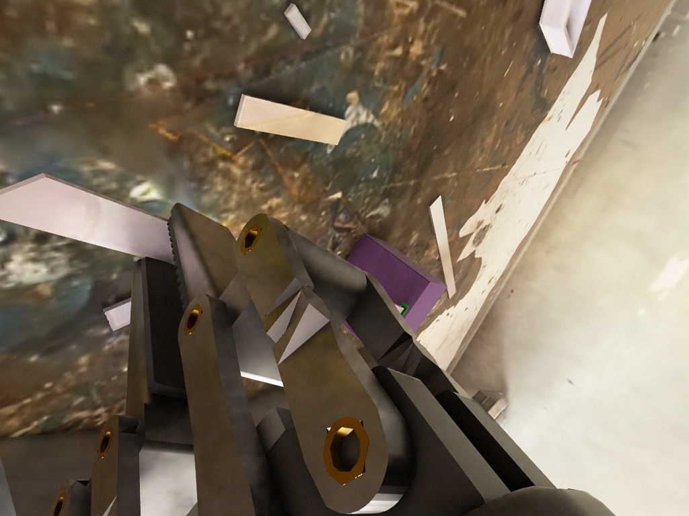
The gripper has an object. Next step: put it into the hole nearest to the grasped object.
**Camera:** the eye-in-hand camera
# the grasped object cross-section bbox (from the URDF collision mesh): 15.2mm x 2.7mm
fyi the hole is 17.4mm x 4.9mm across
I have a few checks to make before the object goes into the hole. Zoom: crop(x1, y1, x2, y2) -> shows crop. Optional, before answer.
crop(340, 270, 440, 370)
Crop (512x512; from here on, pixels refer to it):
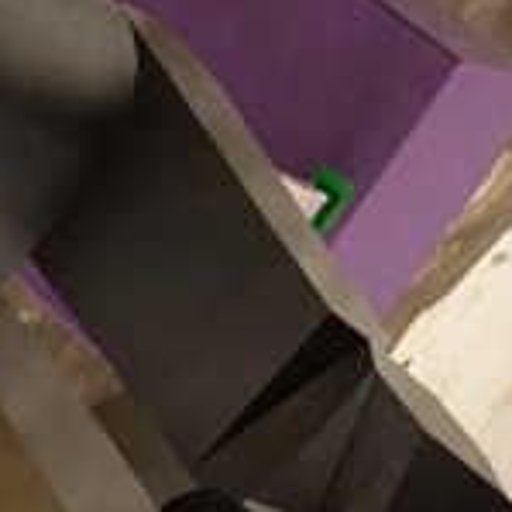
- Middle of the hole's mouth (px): (299, 232)
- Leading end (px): (291, 230)
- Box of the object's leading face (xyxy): [255, 185, 328, 275]
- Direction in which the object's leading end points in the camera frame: [0.52, 0.25, 0.82]
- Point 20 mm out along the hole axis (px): (242, 230)
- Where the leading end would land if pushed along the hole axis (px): (296, 230)
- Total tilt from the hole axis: 7 degrees
